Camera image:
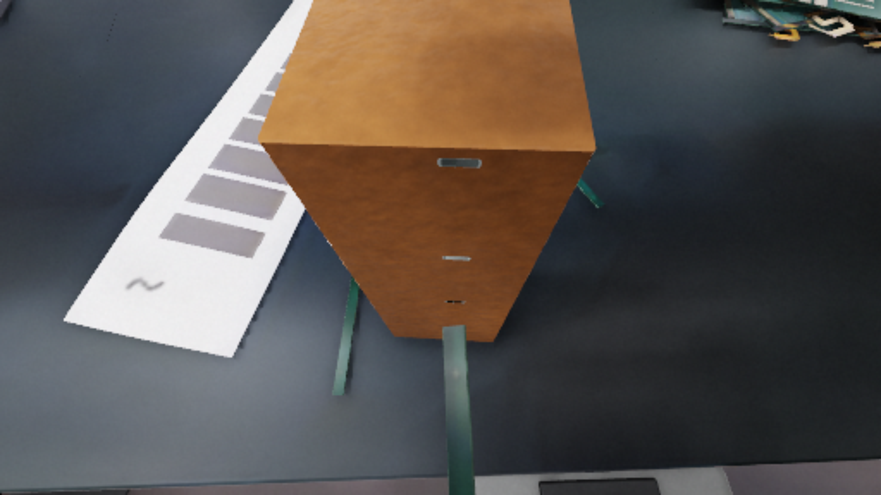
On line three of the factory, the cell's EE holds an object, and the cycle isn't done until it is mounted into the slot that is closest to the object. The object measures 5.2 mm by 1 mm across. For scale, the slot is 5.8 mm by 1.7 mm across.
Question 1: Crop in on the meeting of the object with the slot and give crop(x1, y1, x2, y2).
crop(330, 180, 610, 460)
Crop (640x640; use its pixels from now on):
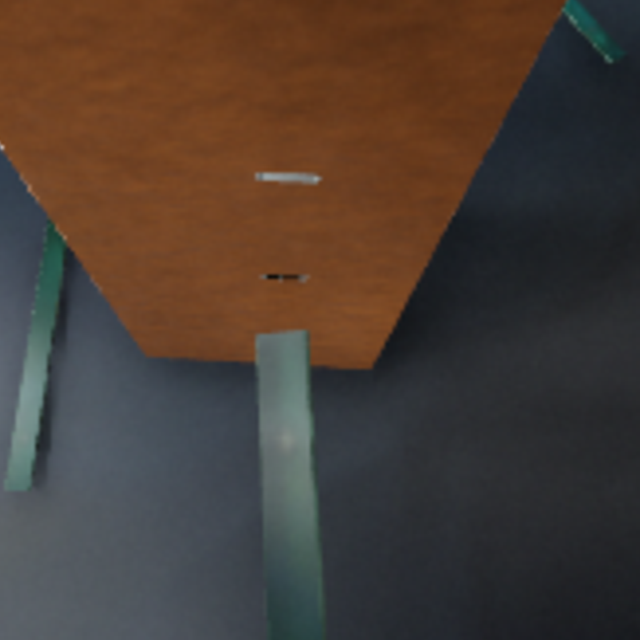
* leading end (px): (282, 332)
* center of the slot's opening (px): (288, 177)
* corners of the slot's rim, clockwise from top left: (259, 173), (316, 175), (316, 182), (260, 179)
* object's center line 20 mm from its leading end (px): (293, 571)
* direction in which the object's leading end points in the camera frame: [-0.04, -0.94, 0.34]
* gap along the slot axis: 16 mm
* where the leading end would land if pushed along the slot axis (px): (289, 177)
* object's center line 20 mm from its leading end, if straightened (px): (270, 574)

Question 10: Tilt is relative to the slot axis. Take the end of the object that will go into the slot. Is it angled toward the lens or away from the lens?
Toward the lens

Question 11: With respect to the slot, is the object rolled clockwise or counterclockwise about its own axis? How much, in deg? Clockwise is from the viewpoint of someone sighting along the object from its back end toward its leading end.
Unclear from this view: somewhere between 6 degrees clockwise and 27 degrees counterclockwise. A closer look or another angle would help.

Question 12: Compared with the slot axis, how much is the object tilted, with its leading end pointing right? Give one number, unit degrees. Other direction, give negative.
-5

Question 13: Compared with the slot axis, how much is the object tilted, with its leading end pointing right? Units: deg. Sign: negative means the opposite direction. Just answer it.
-5
